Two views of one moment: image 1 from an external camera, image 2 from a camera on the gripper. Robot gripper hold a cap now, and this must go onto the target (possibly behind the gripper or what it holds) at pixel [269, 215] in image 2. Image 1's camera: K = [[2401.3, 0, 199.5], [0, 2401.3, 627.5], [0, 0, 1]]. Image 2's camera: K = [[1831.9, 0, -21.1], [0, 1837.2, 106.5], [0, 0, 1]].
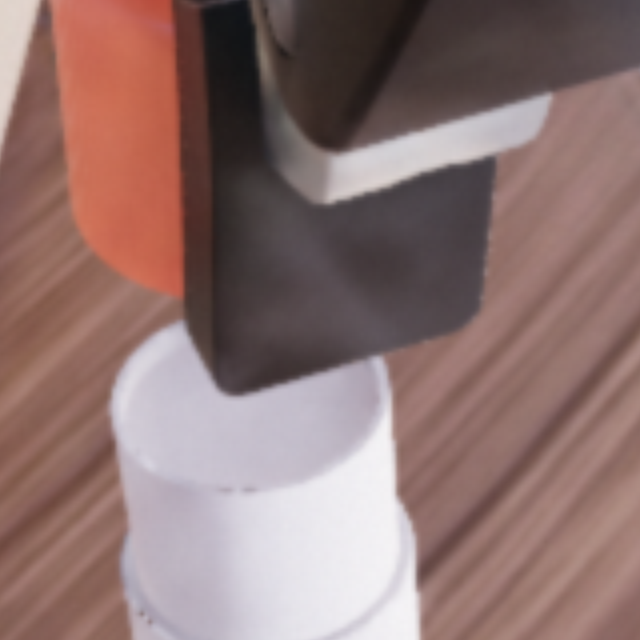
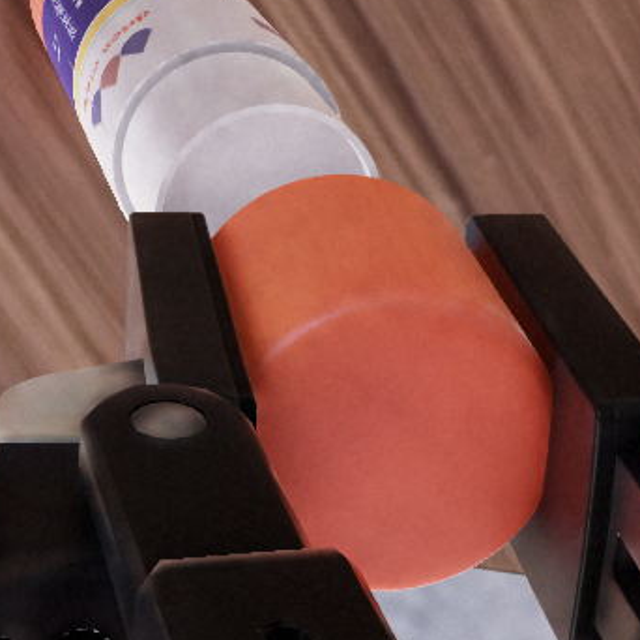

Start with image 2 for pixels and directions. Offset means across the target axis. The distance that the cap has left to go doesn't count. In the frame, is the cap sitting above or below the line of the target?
Below

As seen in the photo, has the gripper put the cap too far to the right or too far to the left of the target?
It has put it too far to the right.

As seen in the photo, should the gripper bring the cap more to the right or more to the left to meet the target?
It should bring it more to the left.

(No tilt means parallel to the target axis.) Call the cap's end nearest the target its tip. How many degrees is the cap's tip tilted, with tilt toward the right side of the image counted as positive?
4°

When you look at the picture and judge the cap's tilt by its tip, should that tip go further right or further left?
The tip should go further left.

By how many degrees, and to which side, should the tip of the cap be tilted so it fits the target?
4° to the left
